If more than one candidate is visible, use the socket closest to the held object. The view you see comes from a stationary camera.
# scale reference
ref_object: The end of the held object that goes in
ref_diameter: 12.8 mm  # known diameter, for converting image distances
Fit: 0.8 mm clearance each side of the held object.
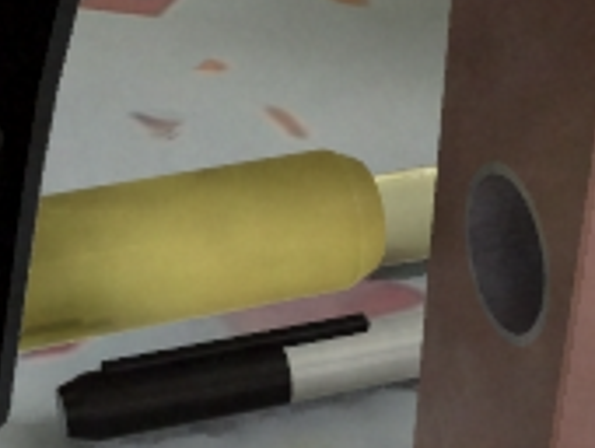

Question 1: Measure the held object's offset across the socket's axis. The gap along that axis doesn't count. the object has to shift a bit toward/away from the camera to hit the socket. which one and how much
toward, 6.5 mm
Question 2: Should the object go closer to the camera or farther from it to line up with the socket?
Closer
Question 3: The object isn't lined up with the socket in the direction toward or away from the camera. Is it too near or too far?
Too far
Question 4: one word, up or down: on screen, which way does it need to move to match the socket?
down
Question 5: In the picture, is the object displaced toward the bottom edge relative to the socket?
No
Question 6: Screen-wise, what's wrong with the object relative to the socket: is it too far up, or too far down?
It's too far up on the screen.
